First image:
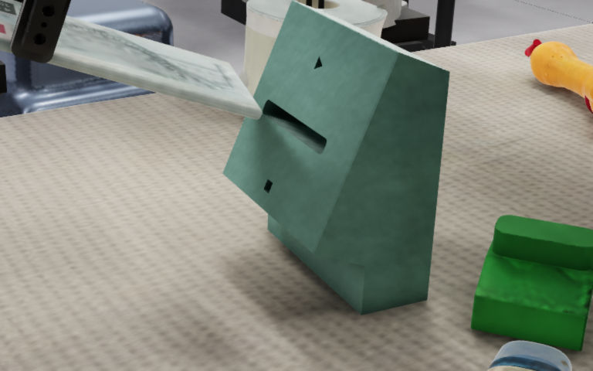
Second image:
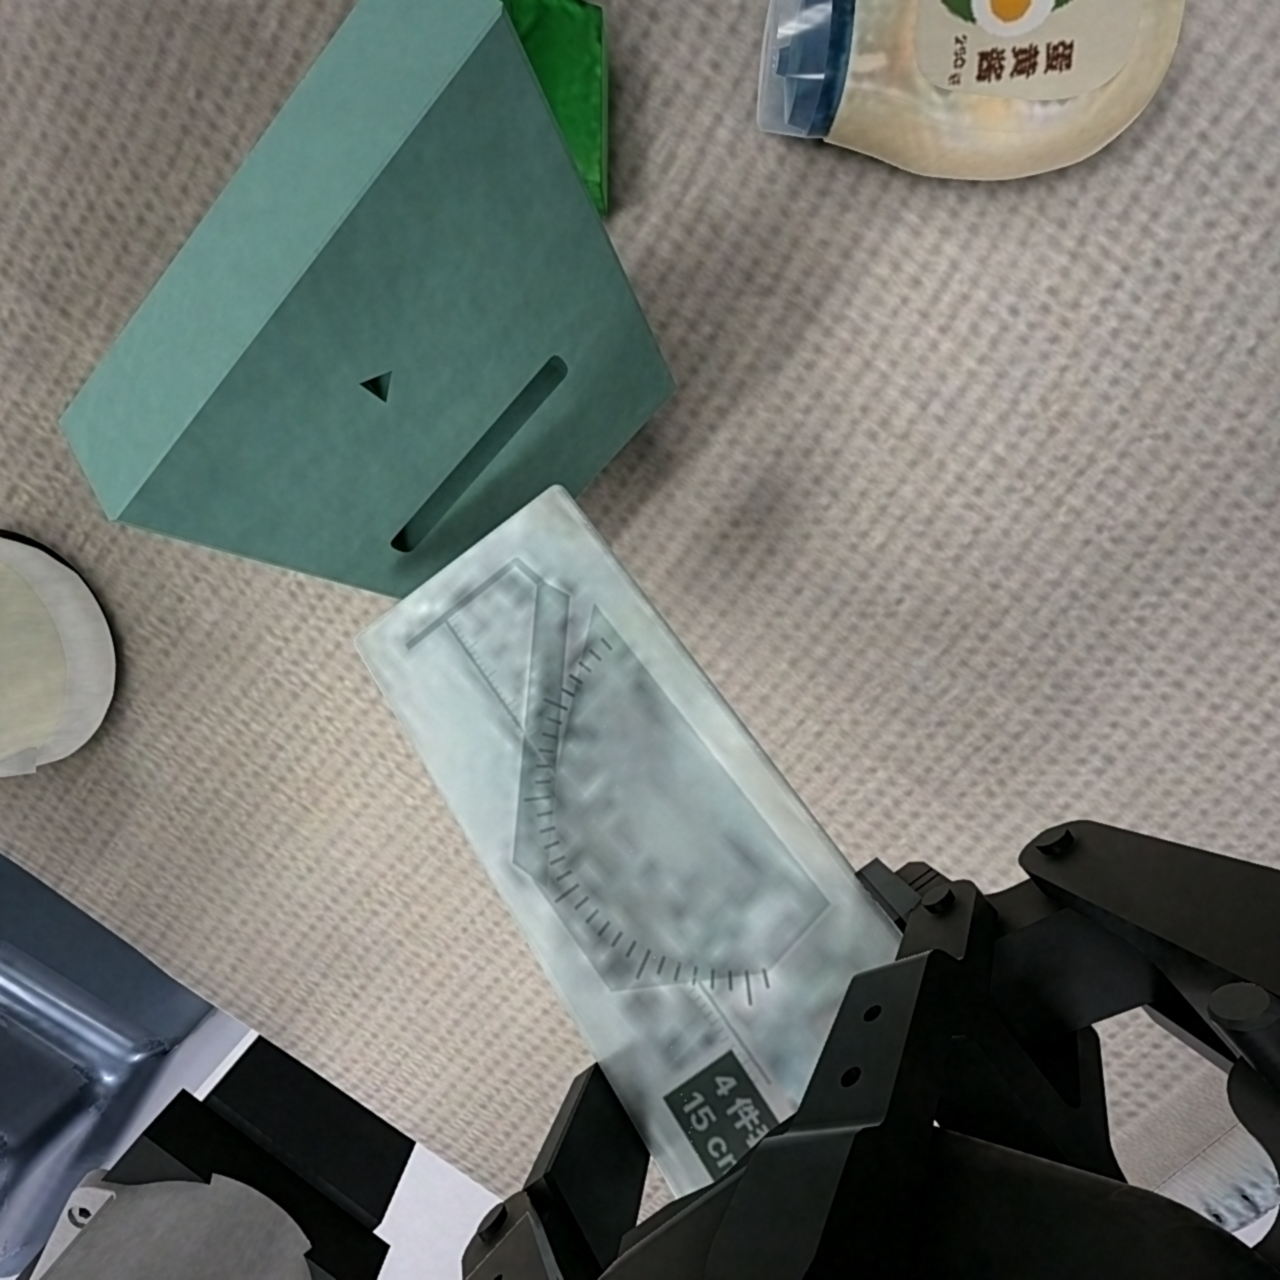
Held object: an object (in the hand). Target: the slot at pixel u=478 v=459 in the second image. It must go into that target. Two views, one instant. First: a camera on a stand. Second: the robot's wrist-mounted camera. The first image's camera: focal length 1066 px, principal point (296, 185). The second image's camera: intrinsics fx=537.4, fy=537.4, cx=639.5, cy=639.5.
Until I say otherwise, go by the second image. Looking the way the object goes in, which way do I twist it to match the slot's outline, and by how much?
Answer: Counterclockwise, 8°
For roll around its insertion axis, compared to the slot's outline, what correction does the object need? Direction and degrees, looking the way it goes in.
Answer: Counterclockwise 8°
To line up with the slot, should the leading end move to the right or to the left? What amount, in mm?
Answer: right, 26.1 mm
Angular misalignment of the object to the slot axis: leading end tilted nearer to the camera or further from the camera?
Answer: nearer
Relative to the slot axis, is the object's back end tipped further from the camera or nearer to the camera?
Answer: further
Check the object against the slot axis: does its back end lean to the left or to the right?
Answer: left
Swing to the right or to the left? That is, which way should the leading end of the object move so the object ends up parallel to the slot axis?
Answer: left
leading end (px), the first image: (244, 90)
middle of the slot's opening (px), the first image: (293, 125)
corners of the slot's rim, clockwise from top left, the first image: (267, 98), (327, 140), (321, 155), (261, 112)
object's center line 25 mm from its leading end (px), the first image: (208, 80)
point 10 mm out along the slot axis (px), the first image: (279, 121)
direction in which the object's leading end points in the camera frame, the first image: [0.87, 0.21, 0.45]
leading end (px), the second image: (456, 562)
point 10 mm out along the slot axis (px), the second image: (495, 477)
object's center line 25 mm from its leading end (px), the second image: (498, 626)
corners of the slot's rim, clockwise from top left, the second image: (556, 351), (570, 370), (409, 554), (386, 546)
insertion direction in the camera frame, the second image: [-0.64, -0.70, 0.32]
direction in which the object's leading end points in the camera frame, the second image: [-0.57, -0.78, 0.25]
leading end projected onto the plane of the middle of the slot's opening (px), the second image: (411, 506)
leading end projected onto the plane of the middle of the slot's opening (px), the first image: (279, 101)
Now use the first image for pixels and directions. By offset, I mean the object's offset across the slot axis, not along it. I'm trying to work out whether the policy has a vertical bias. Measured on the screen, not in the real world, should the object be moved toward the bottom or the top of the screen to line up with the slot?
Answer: Bottom
